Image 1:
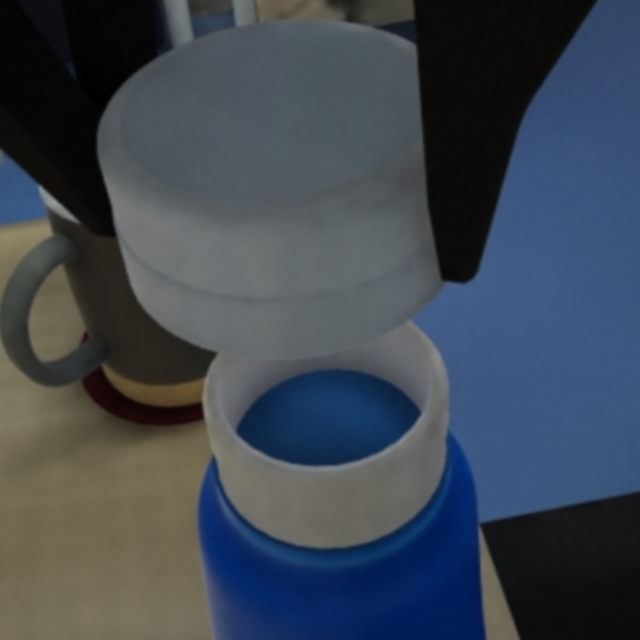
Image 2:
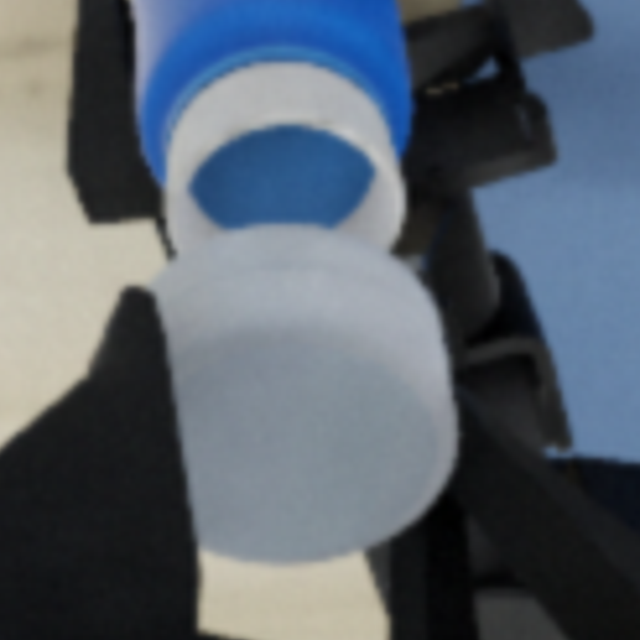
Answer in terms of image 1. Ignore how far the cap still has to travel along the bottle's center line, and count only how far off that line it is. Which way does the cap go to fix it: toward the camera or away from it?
Away from the camera, 2.5 mm.
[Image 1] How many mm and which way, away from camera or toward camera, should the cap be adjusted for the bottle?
2.5 mm away from the camera.
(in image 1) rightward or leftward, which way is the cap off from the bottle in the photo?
leftward
